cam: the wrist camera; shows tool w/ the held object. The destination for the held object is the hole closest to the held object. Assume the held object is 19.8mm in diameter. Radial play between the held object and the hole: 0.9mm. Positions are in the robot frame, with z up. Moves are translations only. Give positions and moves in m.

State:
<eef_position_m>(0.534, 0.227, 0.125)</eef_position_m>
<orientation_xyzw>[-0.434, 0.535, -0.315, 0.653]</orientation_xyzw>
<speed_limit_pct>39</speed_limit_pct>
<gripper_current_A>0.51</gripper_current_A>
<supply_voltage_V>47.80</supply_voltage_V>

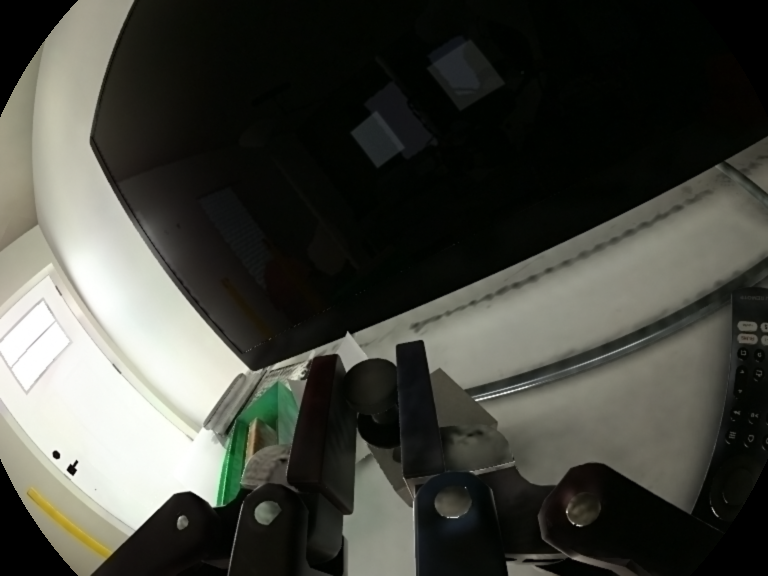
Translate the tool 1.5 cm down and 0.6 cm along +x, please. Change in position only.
(0.006, 0.000, -0.015)
